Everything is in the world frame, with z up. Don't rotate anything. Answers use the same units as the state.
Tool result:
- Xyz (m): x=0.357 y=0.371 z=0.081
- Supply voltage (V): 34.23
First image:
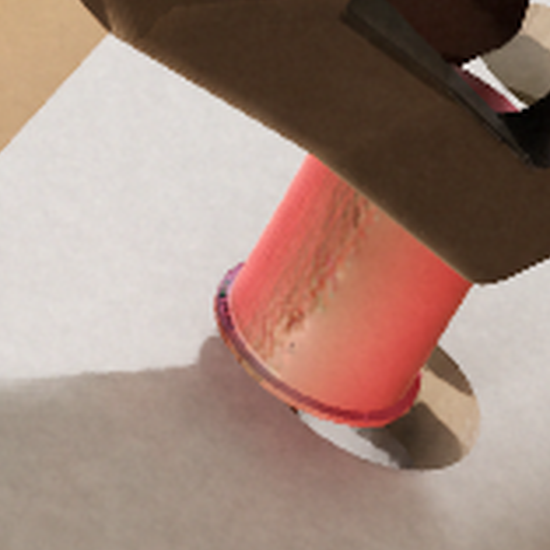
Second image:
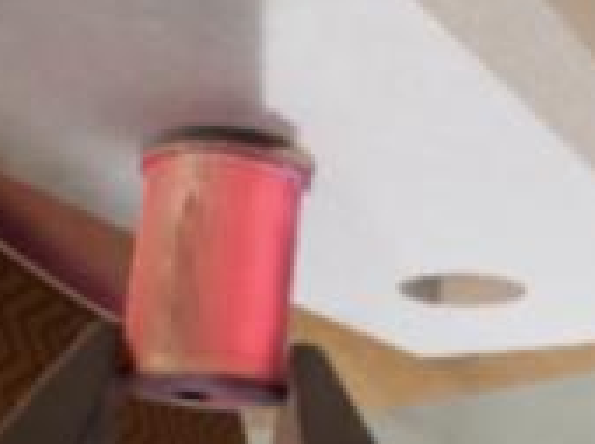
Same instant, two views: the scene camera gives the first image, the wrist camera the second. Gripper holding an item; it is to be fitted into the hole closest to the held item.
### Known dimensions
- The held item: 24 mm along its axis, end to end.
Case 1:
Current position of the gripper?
x=0.357 y=0.371 z=0.081

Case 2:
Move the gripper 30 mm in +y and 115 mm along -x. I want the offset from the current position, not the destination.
x=-0.115 y=0.030 z=0.000
